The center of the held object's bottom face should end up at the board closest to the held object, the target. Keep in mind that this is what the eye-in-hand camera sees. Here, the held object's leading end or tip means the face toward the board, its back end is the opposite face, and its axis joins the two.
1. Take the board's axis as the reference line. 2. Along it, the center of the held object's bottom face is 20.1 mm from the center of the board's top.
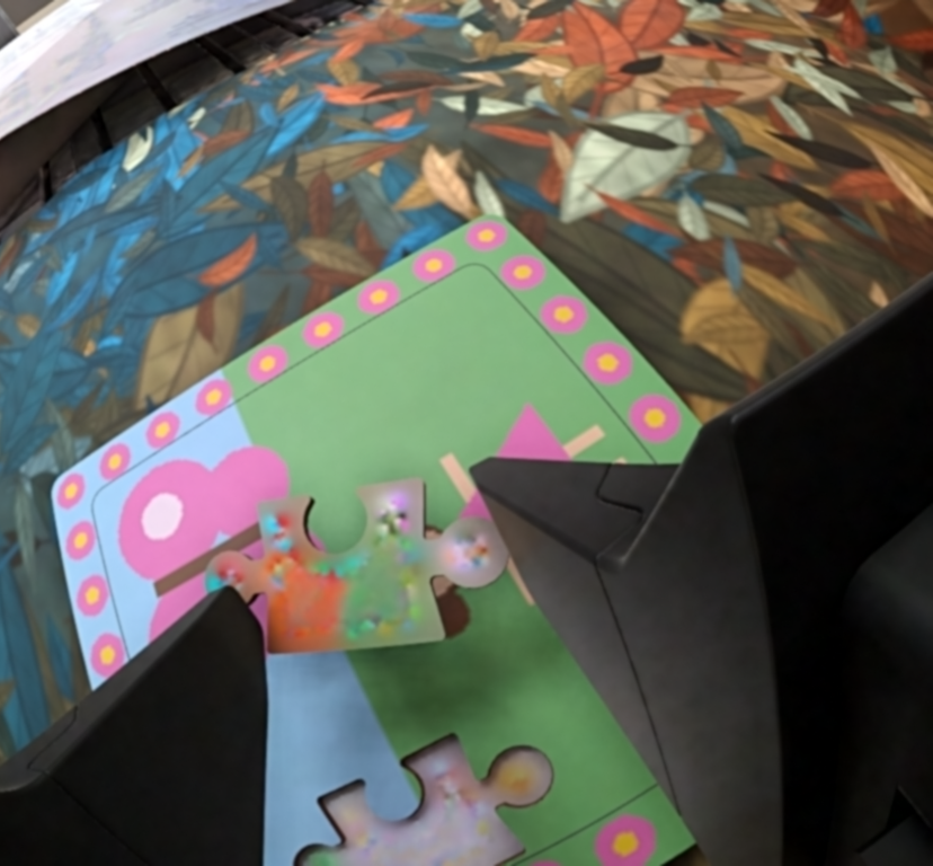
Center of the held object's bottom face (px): [349, 569]
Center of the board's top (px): [380, 589]
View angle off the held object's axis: 18 degrees
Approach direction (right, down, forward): [0.30, 0.45, 0.84]
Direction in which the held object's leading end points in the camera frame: [0.28, 0.30, 0.91]
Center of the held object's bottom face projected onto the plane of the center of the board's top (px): [381, 594]
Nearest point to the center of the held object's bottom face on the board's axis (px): [349, 564]
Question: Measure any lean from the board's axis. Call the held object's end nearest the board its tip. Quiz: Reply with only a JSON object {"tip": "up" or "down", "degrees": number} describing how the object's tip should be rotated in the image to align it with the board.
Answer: {"tip": "down", "degrees": 9}
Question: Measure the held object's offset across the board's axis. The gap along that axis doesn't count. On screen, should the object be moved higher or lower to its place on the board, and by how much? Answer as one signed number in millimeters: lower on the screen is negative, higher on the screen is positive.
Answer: +1.0 mm
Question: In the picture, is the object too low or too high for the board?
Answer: It's too low in the picture.
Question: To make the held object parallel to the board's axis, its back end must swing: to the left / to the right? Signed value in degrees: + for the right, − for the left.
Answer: -1
